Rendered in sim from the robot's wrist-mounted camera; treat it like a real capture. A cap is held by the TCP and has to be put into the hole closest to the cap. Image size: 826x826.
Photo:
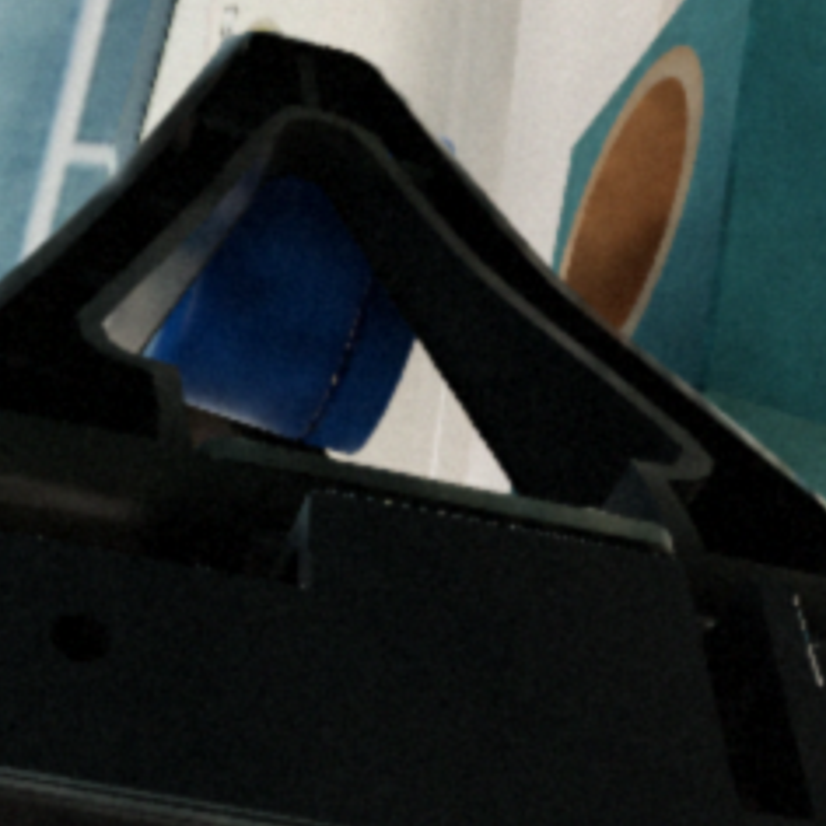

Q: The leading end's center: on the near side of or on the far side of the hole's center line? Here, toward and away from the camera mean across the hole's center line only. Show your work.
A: Leading end at (398, 297), hole at (619, 226)
Gap along the axis ≈ 23.0 mm
Pushed straight in, it lands at (636, 371)
Its miss has a component of 62.6 px to the near side
Scale that way ≈ 2.88 px/mm
Offset = 62.6 / 2.88 = 21.7 mm
Final answer: near side

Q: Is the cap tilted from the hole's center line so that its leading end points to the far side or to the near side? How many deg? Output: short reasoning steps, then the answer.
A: If it were straight, the cap would be seen about 80° from end-on
It's seen about 80° from end-on
Its tail end leans 80 - 80 = 0°
Final answer: 0 deg
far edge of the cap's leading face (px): (375, 283)
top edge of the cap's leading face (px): (449, 137)
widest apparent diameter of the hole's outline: 313 px
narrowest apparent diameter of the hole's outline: 83 px
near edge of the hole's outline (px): (664, 234)
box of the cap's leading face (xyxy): [344, 137, 458, 455]
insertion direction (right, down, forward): [0.95, 0.30, 0.03]
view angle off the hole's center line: 75 deg
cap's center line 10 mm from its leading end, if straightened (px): (294, 264)
